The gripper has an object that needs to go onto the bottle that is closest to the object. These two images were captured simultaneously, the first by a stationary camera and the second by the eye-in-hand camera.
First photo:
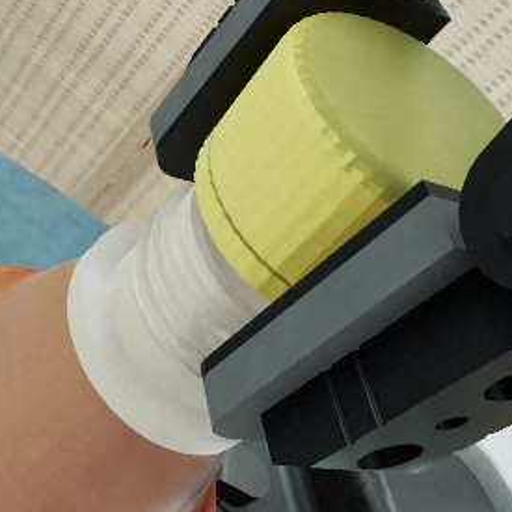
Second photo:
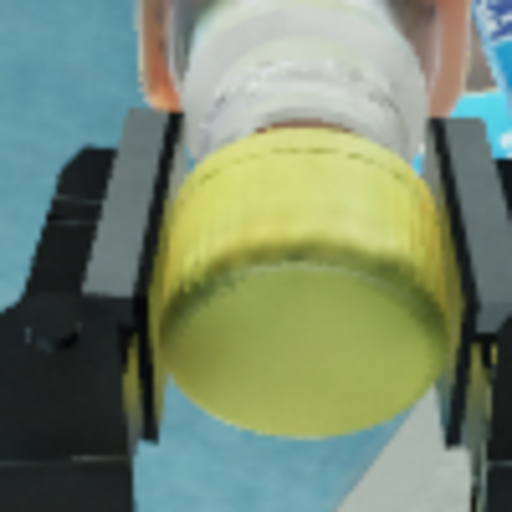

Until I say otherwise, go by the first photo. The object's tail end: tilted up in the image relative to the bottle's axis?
yes
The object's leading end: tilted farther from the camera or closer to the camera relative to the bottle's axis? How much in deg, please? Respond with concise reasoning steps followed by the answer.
If it were straight, the object would be seen about 59° from end-on
It's seen about 52° from end-on
Its tail end leans 59 - 52 = 7° closer to the camera, so its leading end points farther from the camera
=> farther, 7 degrees
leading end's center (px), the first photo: [305, 222]
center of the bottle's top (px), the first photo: [271, 250]
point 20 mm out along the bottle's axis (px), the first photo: [384, 155]
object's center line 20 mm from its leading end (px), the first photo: [409, 112]
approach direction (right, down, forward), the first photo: [-0.54, 0.63, 0.56]
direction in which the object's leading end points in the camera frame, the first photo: [-0.41, 0.66, 0.62]
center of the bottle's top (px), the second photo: [304, 194]
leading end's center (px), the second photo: [304, 224]
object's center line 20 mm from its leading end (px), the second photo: [304, 352]
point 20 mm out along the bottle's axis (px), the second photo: [304, 294]
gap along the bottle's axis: 6.5 mm
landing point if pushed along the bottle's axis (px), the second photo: [304, 194]
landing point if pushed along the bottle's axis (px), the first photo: [271, 250]
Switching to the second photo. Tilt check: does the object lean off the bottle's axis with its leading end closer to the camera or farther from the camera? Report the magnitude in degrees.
closer, 8 degrees
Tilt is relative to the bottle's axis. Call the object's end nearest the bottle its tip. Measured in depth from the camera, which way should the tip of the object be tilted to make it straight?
Away from the camera
